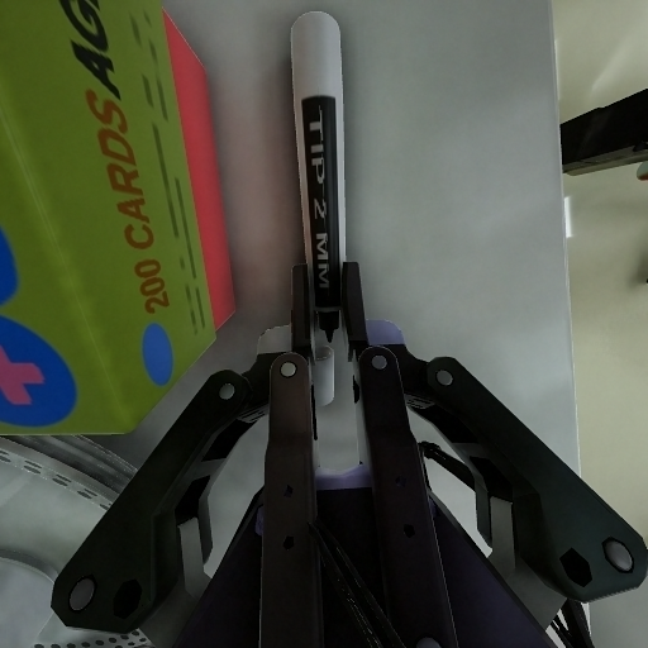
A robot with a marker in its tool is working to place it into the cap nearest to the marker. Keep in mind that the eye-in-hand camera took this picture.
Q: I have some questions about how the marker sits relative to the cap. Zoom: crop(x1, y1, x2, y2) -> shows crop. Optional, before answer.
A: crop(270, 260, 400, 390)
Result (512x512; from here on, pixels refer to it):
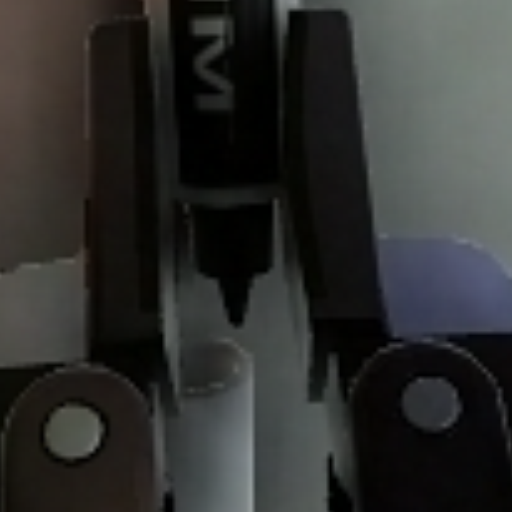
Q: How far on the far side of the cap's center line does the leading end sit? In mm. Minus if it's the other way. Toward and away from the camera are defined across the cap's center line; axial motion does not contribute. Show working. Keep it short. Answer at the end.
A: Leading end at (236, 322), cap at (188, 363)
Gap along the axis ≈ 4.4 mm
Pushed straight in, it lands at (237, 354)
Its miss has a component of 6.8 px away from the camera
Scale that way ≈ 3.78 px/mm
Offset = 6.8 / 3.78 = 1.8 mm
So: 1.8
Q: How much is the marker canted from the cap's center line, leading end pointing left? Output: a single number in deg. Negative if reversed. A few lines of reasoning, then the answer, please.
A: Leading end at (236, 322)
30 mm back along its center line: (225, 85)
If it were straight, that would be at (229, 85)
The difference has a component of 3.7 px left
At about 8.8 px/mm, that's 3.7 / 8.8 = 0.4 mm
Its tail end leans asin(0.4 / 30) = 1° that way, so its leading end points right
So: -1
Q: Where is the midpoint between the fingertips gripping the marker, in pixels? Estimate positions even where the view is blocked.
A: (221, 71)
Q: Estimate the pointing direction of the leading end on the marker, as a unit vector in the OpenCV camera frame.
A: [0.05, 0.93, 0.37]
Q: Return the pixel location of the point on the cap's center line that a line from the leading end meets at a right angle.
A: (186, 331)
